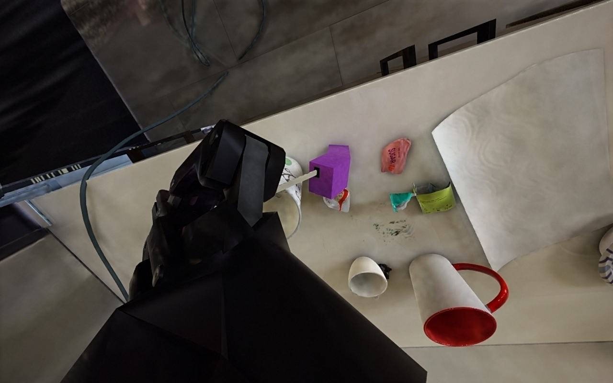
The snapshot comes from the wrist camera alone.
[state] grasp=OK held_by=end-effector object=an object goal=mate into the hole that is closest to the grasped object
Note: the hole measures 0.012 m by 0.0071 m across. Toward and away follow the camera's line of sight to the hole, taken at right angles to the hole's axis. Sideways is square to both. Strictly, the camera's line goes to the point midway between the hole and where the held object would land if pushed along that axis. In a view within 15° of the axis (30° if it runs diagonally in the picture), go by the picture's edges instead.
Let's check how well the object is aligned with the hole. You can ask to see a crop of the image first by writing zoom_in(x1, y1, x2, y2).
zoom_in(260, 120, 360, 220)
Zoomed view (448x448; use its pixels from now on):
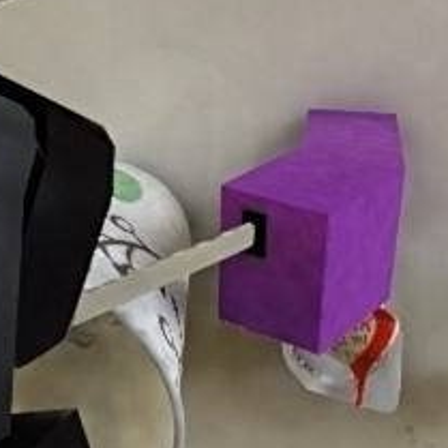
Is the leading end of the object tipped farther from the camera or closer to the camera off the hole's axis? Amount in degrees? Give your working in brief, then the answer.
If it were straight, the object would be seen about 40° from end-on
It's seen about 38° from end-on
Its tail end leans 40 - 38 = 2° closer to the camera, so its leading end points farther from the camera
=> 2° farther
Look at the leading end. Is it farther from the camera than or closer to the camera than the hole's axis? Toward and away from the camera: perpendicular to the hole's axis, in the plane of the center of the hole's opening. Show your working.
Leading end at (252, 233), hole at (253, 233)
Gap along the axis ≈ 5.9 mm
Pushed straight in, it lands at (265, 226)
Its miss has a component of 13.9 px closer to the camera
Scale that way ≈ 3.08 px/mm
Offset = 13.9 / 3.08 = 4.5 mm
=> closer
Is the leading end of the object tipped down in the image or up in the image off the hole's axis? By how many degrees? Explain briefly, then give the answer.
Leading end at (252, 233)
50 mm back along its center line: (115, 293)
If it were straight, that would be at (118, 310)
The difference has a component of 16.2 px up in the image
At about 4.82 px/mm, that's 16.2 / 4.82 = 3.4 mm
Its tail end leans asin(3.4 / 50) = 4° that way, so its leading end points down in the image
=> 4° down
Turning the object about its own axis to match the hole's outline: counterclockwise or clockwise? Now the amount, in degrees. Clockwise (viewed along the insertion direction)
Unclear from this view: probably between 6° clockwise and 22° counterclockwise. A closer look or another angle would help.
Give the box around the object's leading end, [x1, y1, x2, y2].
[249, 221, 255, 245]
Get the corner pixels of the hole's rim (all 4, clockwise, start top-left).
(243, 208), (266, 215), (264, 258), (241, 251)
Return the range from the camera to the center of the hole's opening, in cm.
24.0 cm
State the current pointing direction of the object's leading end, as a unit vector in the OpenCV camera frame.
[0.60, -0.31, 0.73]
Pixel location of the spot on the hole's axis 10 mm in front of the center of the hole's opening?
(231, 246)
